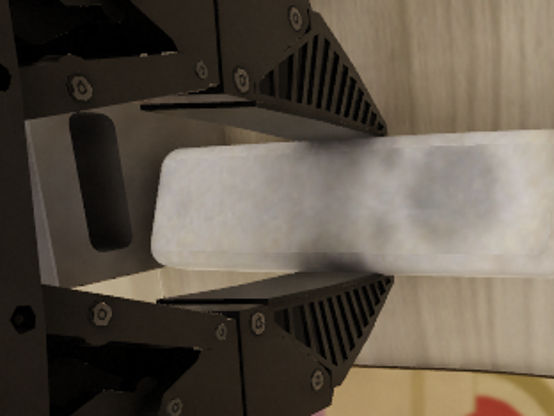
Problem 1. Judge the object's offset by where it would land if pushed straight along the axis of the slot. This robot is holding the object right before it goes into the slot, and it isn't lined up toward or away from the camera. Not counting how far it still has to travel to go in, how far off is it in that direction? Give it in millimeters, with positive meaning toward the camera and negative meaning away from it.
-20.0 mm

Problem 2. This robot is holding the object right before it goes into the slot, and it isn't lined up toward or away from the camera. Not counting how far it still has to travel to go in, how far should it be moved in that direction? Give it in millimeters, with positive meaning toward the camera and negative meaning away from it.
+20.0 mm

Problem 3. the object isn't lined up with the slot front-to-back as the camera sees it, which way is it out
back, away from the camera

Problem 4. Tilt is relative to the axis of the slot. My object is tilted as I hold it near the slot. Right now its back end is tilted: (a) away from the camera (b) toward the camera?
b

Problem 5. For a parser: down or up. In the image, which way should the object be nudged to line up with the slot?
up

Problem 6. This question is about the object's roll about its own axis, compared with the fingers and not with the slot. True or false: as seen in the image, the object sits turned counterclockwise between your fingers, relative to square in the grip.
False

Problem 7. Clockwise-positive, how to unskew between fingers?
-14°

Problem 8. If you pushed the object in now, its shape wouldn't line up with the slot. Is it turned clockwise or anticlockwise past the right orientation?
It's turned clockwise past it.

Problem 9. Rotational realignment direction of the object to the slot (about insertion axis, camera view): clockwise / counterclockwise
counterclockwise

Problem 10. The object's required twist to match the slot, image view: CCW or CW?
CCW
